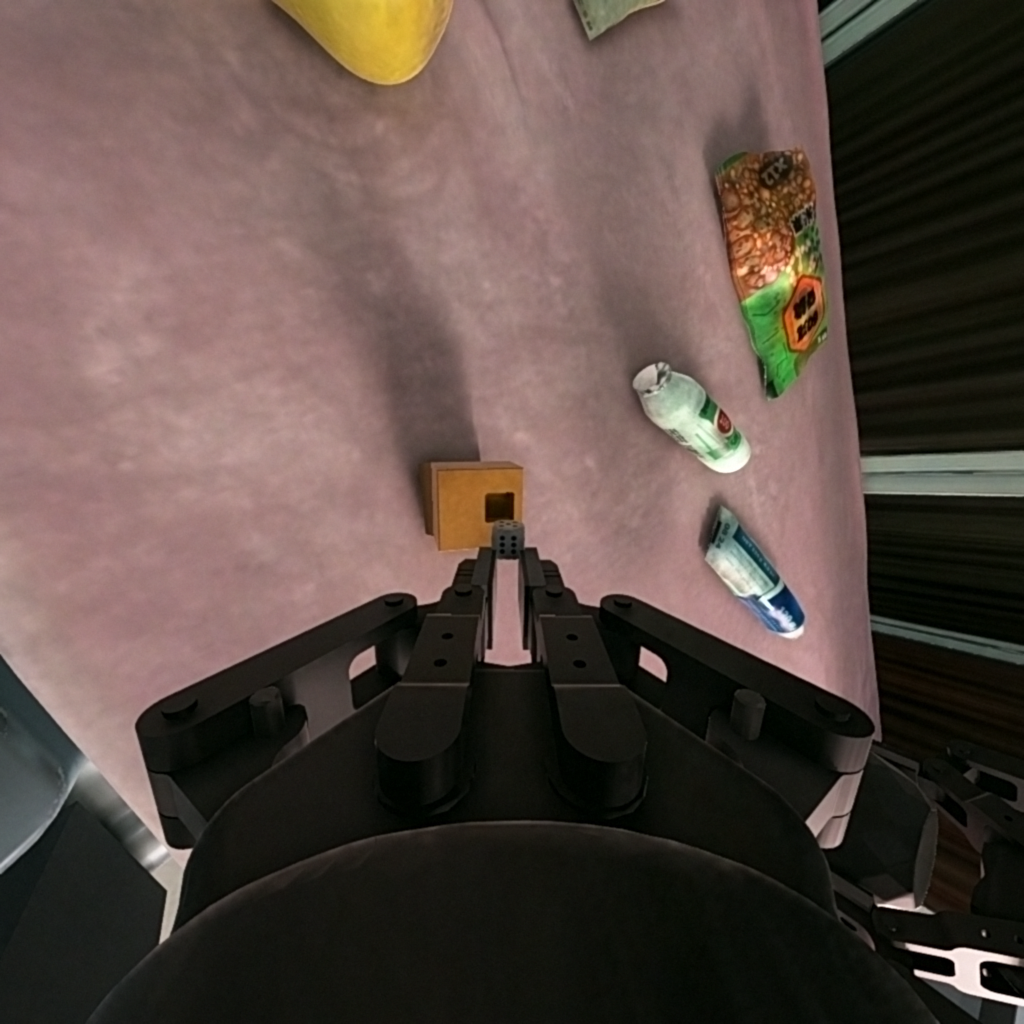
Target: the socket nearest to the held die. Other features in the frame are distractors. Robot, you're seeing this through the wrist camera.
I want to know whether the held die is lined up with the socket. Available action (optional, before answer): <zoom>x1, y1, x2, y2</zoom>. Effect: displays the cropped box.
<zoom>460, 480, 560, 580</zoom>
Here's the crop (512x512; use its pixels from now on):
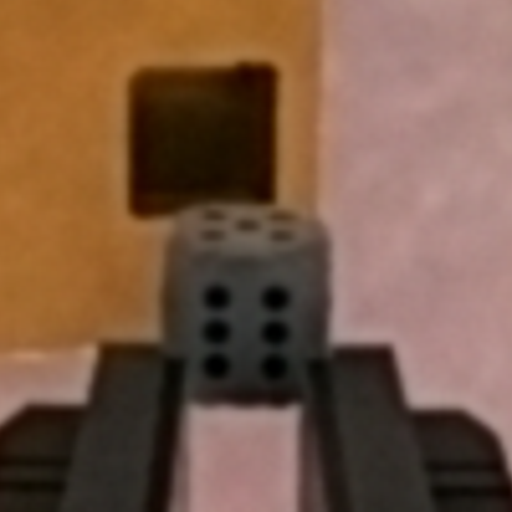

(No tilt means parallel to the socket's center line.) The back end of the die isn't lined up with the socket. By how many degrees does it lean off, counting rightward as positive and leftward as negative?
-16°

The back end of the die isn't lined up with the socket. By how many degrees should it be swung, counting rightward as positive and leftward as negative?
+16°

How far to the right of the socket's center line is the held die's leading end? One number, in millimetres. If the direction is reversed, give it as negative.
-3.0

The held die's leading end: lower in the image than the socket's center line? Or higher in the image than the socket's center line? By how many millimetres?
lower, 4.9 mm

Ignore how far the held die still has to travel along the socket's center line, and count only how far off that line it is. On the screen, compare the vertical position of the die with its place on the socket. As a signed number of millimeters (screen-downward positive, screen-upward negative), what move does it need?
-4.9 mm
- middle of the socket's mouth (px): (203, 141)
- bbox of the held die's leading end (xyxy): [166, 201, 328, 356]
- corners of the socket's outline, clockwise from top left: (128, 68), (279, 62), (276, 210), (127, 219)
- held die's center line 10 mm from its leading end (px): (246, 321)
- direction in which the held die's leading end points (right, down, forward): [-0.01, -0.25, 0.97]
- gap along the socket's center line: 24.9 mm
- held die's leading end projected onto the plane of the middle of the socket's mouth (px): (171, 197)
